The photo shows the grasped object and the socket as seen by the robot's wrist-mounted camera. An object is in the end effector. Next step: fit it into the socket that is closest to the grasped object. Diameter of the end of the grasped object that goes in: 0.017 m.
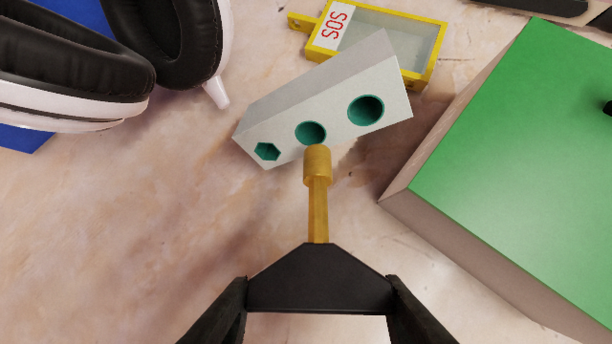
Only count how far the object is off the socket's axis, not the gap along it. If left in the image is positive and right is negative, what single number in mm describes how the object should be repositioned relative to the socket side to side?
+5.6 mm

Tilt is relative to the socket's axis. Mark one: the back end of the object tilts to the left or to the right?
right

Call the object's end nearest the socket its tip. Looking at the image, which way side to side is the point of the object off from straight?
Left

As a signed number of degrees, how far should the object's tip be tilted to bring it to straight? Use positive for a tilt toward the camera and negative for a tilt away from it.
-10°
